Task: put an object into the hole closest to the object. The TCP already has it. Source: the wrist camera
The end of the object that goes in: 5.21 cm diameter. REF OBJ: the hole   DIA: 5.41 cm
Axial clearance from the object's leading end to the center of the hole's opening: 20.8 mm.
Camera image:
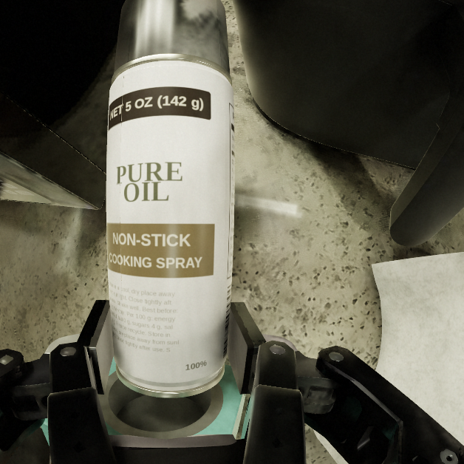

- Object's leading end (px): [170, 366]
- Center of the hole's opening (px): [159, 393]
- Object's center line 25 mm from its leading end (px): [170, 317]
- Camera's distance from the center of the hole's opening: 15.4 cm
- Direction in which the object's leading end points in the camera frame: [-0.01, 0.97, 0.23]
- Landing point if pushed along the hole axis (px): [170, 399]
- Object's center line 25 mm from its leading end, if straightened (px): [169, 320]

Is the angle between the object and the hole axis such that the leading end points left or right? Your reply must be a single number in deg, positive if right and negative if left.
-1

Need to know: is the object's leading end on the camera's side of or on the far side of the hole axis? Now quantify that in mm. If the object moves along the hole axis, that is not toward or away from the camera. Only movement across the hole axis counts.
4.4 mm to the camera's side

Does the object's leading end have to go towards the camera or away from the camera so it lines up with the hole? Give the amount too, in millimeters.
4.4 mm away

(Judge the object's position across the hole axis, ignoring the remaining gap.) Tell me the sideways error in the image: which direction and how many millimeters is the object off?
Right, 5.6 mm
